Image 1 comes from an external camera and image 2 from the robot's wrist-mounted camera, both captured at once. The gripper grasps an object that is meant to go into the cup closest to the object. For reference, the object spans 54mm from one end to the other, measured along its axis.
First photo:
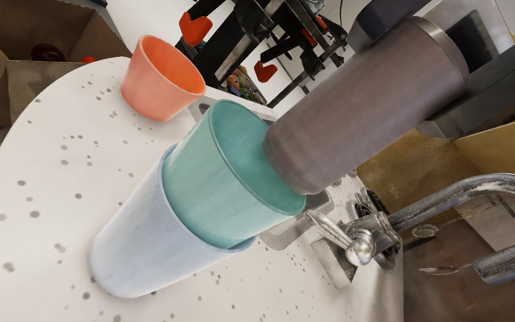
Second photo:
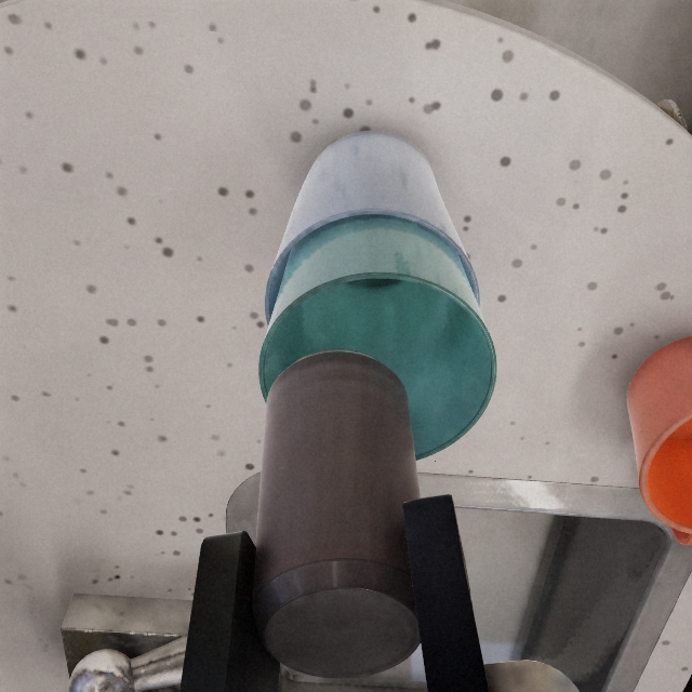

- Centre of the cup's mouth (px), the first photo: (262, 153)
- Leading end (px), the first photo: (284, 166)
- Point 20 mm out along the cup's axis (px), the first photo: (308, 117)
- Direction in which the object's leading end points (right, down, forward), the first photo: [-0.73, 0.59, 0.35]
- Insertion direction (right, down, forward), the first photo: [-0.72, 0.56, 0.42]
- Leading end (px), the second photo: (337, 394)
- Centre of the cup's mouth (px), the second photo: (377, 376)
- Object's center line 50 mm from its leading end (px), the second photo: (342, 613)
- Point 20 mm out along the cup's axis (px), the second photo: (379, 441)
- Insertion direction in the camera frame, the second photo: [0.01, -0.56, 0.83]
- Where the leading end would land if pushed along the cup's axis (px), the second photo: (337, 383)
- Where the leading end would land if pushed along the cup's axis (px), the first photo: (277, 171)

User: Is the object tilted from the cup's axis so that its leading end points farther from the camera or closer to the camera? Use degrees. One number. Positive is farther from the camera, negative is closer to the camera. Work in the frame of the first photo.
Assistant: -4

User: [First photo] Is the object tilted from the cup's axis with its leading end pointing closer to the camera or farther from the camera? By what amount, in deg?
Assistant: Closer, 4°

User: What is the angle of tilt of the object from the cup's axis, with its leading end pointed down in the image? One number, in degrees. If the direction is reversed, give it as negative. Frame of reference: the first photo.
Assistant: +1

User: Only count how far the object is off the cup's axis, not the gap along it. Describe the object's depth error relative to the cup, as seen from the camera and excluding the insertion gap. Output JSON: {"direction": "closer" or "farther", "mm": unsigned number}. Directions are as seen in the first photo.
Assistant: {"direction": "farther", "mm": 0.6}

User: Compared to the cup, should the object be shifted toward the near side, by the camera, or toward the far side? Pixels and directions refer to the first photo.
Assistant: Toward the near side, 0.6 mm.

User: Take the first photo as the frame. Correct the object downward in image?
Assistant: No

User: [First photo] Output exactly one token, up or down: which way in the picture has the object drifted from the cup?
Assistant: down
